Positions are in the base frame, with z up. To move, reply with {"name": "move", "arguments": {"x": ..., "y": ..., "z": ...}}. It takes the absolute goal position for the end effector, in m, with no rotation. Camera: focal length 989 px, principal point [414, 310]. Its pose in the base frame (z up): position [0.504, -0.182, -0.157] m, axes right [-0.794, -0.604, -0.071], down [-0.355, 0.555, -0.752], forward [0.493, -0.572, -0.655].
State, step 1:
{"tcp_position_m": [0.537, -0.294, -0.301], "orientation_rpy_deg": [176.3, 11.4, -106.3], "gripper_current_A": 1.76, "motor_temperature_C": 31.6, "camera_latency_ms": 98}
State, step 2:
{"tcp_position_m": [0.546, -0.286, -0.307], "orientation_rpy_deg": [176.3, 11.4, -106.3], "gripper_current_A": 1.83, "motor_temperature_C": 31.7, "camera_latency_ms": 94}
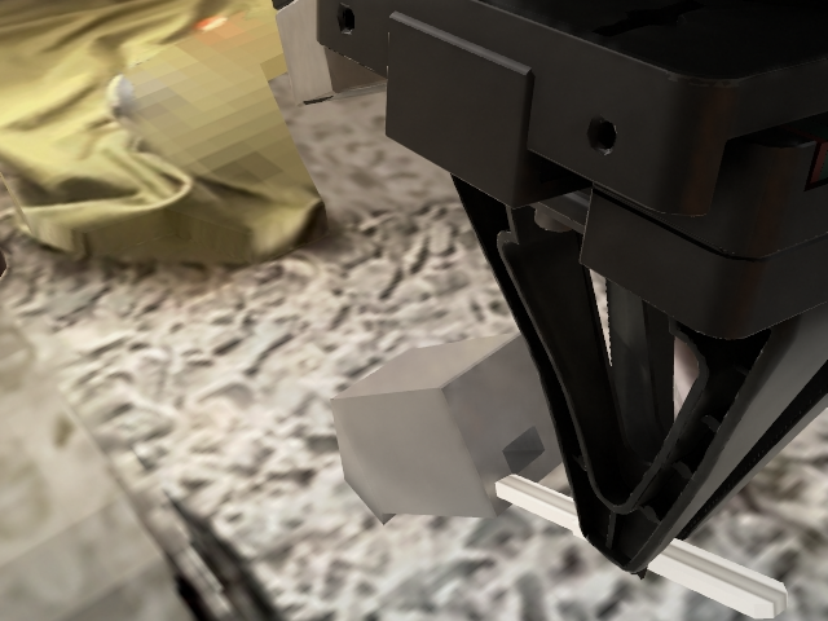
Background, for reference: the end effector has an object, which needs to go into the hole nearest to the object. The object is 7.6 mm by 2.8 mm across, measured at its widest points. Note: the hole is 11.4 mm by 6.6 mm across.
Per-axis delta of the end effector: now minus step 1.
[0.009, 0.008, -0.006]

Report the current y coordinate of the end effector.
-0.286

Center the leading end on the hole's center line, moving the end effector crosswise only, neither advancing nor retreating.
{"name": "move", "arguments": {"x": 0.546, "y": -0.297, "z": -0.307}}

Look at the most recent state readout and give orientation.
[176.3, 11.4, -106.3]
